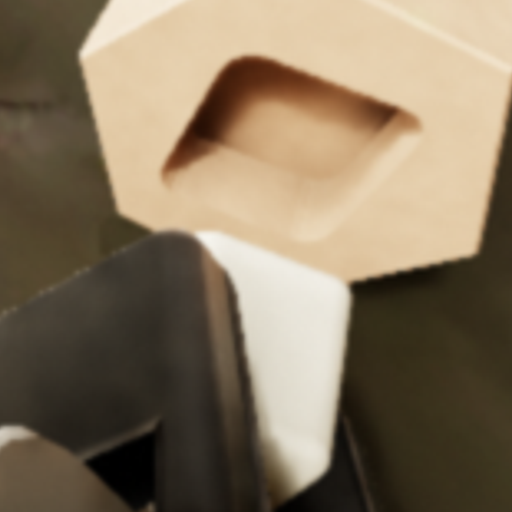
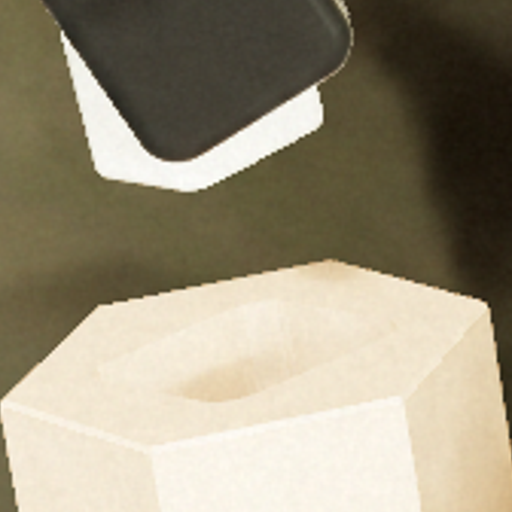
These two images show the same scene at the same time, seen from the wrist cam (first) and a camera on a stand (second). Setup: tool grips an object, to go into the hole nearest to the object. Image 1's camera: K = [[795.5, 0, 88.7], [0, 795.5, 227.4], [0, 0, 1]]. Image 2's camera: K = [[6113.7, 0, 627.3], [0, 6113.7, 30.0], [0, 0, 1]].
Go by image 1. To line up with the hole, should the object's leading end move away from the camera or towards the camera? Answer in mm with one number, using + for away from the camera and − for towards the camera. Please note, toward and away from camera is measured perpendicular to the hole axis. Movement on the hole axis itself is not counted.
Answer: 0.0

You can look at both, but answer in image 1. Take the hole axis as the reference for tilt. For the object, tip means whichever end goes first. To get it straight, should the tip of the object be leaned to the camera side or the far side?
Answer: Lean it 6° to the camera side.
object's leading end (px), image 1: (233, 306)
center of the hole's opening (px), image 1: (278, 157)
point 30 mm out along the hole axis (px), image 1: (207, 403)
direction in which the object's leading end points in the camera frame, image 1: [0.32, -0.66, 0.68]
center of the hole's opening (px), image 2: (244, 350)
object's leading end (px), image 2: (212, 150)
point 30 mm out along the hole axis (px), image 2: (193, 48)
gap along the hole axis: 20.0 mm
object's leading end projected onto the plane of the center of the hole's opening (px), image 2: (245, 350)
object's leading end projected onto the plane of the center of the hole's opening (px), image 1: (277, 156)
